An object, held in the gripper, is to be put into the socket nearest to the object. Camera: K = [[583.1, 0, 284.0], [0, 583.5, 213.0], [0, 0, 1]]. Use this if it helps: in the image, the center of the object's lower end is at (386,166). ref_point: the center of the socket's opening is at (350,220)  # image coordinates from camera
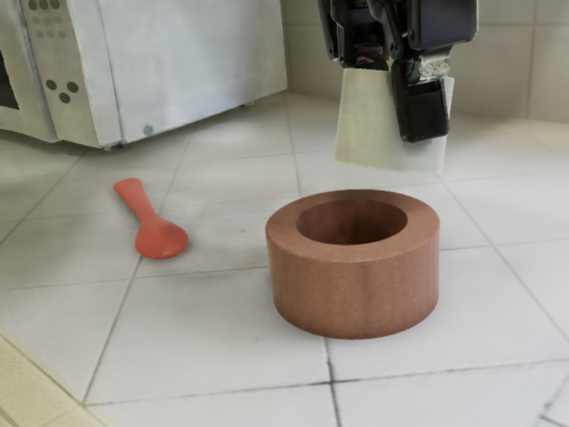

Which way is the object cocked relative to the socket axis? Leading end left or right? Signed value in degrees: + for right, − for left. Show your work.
Leading end at (386,166)
30 mm back along its center line: (394,109)
If it were straight, that would be at (385,110)
The difference has a component of 9.1 px right
At about 1.97 px/mm, that's 9.1 / 1.97 = 4.6 mm
Its tail end leans asin(4.6 / 30) = 9° that way, so its leading end points left
Final answer: -9
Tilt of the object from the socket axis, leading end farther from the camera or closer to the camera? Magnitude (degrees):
closer, 15°
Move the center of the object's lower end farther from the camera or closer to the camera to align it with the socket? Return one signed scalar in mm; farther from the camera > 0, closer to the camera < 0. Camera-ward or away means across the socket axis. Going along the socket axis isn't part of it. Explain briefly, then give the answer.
Leading end at (386,166), socket at (350,220)
Gap along the axis ≈ 21.3 mm
Pushed straight in, it lands at (387,203)
Its miss has a component of 15.5 px farther from the camera
Scale that way ≈ 0.75 px/mm
Offset = 15.5 / 0.75 = 20.7 mm
Final answer: -20.7
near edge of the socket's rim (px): (349,245)
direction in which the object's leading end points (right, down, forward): [-0.10, 0.98, 0.17]
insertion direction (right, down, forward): [0.09, 0.91, 0.39]
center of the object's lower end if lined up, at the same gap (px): (349,181)
